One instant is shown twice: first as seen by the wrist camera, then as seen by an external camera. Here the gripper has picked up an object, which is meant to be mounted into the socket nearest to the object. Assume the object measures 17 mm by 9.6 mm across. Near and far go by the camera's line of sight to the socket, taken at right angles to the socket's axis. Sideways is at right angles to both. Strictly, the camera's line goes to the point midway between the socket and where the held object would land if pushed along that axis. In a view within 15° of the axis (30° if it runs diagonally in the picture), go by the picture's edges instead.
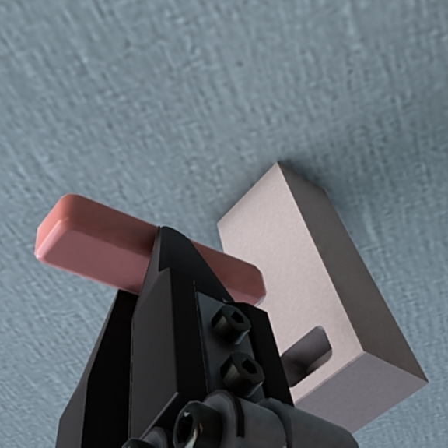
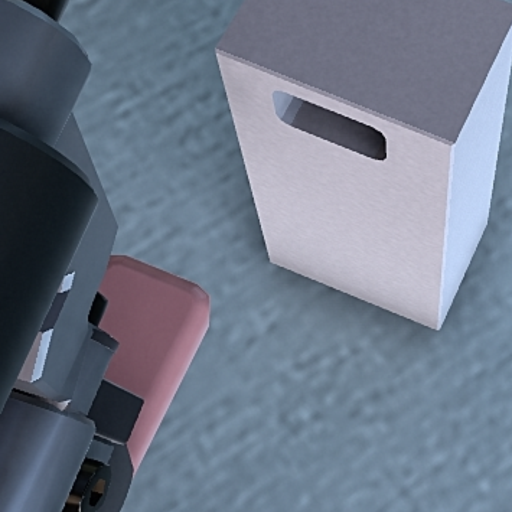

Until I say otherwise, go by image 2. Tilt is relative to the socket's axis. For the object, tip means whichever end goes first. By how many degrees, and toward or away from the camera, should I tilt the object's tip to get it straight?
5 degrees, toward the camera.
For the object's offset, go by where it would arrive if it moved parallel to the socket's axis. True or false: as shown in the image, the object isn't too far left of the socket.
False
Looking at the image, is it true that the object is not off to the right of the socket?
Yes
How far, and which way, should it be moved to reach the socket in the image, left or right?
10.5 mm right
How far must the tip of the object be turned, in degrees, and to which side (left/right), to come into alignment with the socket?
2 degrees, right
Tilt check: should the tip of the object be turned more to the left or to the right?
right
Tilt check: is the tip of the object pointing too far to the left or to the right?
left
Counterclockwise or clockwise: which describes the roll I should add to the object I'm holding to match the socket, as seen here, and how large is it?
Counterclockwise, 7°.
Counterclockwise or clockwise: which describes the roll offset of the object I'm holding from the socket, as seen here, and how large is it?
Clockwise, 7°.
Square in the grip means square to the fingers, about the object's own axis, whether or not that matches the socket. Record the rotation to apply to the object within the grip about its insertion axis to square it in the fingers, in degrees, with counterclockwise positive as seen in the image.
+14°
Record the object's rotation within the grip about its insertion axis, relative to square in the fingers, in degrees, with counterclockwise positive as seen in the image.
-14°
